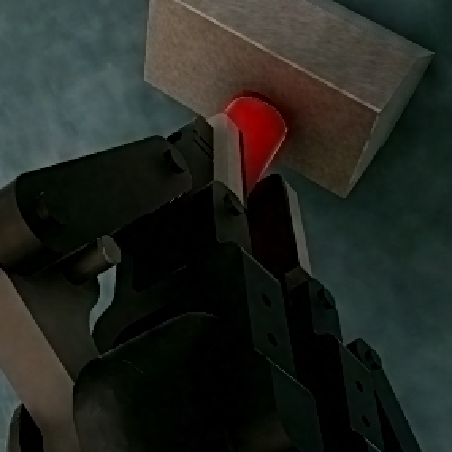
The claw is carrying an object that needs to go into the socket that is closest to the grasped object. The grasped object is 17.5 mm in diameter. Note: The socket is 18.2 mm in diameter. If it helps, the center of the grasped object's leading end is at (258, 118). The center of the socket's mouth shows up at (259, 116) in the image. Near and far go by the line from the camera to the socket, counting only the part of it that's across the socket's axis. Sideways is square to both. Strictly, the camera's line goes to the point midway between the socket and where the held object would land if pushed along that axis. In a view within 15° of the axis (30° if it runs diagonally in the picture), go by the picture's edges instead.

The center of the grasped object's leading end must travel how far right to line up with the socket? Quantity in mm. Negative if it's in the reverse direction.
-0.3
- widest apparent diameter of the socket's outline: 65 px
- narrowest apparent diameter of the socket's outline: 39 px
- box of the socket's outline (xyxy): [231, 90, 287, 141]
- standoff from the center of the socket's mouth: 2.0 mm
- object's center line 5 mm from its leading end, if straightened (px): (249, 130)
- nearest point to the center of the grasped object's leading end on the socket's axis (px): (255, 121)
